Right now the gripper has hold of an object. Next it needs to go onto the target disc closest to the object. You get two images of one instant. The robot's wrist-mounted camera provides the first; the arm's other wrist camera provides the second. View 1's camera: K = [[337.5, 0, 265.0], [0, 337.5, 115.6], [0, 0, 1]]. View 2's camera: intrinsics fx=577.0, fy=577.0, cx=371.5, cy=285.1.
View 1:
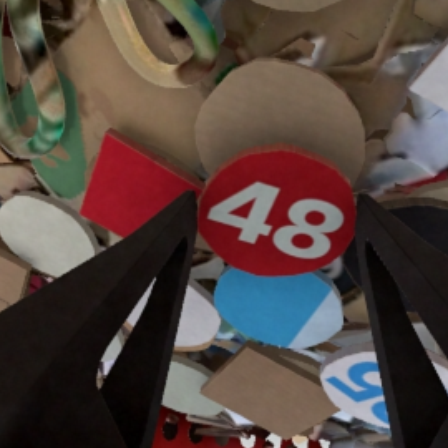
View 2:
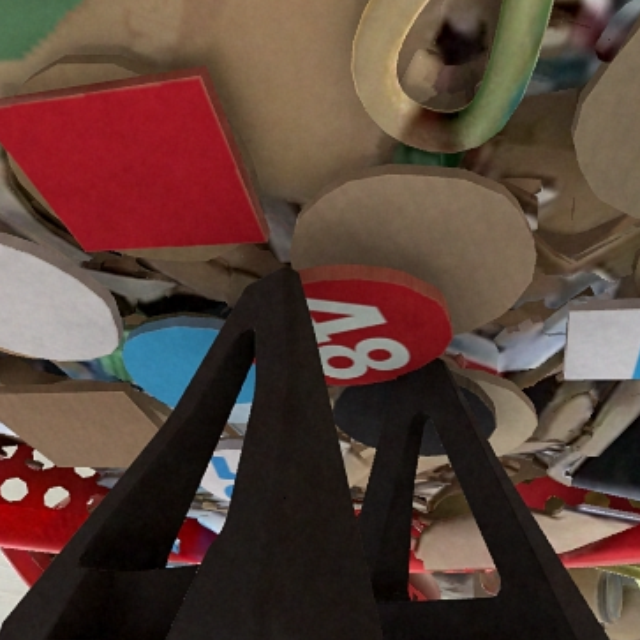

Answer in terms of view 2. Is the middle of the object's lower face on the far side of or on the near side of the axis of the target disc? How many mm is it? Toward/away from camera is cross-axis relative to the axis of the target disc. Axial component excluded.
Far side, 16 mm
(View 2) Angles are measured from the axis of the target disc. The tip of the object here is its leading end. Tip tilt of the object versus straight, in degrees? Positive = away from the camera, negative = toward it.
-6°
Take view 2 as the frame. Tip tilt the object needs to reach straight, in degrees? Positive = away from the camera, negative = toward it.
+6°
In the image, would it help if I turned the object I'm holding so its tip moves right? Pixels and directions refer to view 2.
Yes
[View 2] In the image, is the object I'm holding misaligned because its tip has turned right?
No
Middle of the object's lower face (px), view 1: [275, 212]
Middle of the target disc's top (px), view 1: [278, 147]
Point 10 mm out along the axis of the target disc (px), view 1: [273, 163]
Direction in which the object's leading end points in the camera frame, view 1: [0.03, -0.44, 0.90]
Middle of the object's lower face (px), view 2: [342, 326]
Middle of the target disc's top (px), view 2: [412, 270]
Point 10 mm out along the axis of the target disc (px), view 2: [410, 301]
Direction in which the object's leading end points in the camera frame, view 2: [-0.02, -0.83, 0.56]
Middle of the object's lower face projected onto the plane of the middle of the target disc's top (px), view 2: [346, 302]
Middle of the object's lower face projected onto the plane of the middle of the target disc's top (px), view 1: [279, 198]
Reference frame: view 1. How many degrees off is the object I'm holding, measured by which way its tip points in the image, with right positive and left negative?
-9°
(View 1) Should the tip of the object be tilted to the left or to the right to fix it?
The tip should be tilted to the right.
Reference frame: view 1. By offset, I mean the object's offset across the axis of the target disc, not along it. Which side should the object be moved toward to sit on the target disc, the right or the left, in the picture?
left
